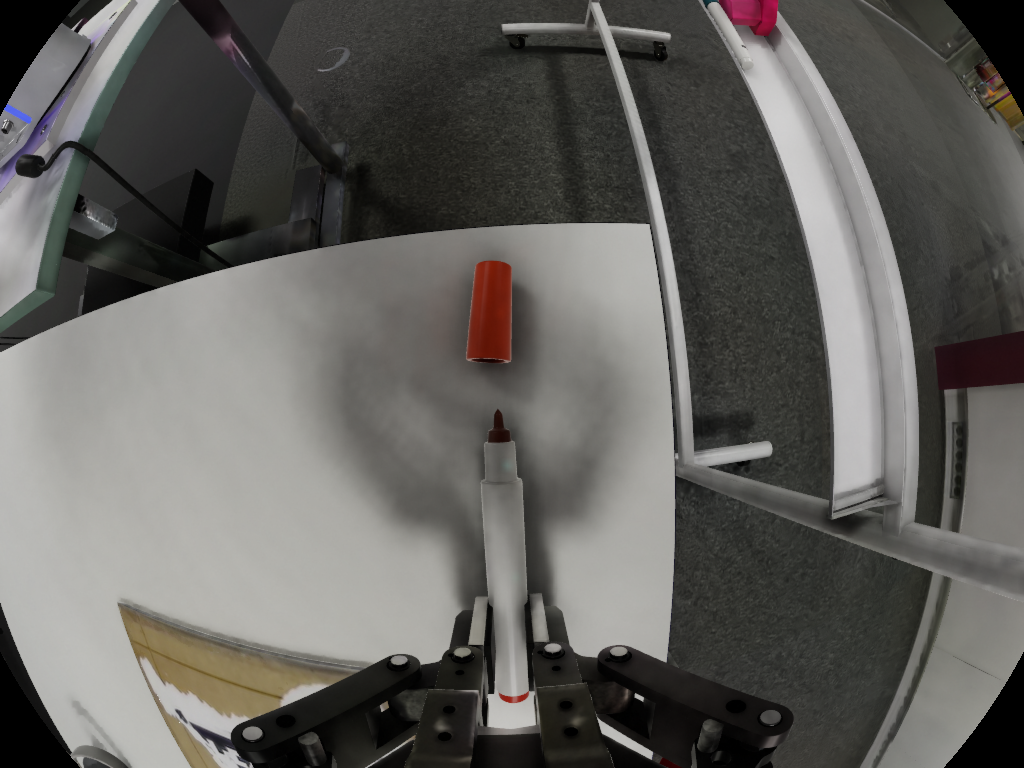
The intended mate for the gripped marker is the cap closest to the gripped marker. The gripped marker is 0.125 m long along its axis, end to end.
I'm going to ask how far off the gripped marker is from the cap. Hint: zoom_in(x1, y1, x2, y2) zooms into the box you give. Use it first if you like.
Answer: zoom_in(440, 340, 610, 510)
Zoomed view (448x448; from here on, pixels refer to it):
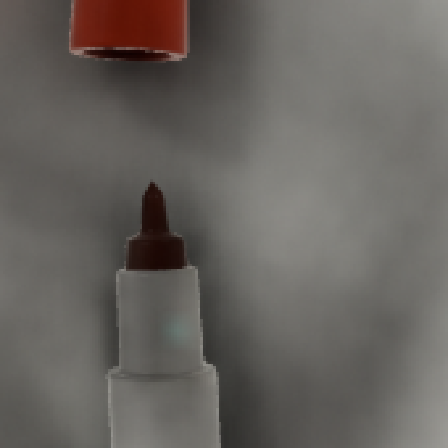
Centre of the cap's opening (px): (127,54)
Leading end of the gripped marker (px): (152,180)
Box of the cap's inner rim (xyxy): [84, 49, 171, 60]
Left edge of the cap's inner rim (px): (84,53)
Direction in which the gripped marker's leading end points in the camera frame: [-0.05, -1.00, 0.06]
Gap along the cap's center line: 17.0 mm
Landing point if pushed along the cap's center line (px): (158,55)
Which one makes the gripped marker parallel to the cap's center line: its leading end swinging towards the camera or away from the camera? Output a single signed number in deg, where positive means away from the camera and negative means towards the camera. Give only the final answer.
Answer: 0
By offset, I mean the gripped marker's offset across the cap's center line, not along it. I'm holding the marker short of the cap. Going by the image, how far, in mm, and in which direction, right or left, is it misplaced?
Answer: 4.2 mm, right
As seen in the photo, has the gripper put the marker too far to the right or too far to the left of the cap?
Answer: It has put it too far to the right.
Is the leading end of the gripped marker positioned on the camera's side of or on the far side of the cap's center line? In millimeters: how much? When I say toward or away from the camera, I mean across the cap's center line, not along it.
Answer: Hard to tell from this view: probably between 7.0 mm to the camera's side and 6.0 mm to the far side. I'd look again from closer, or from another side.
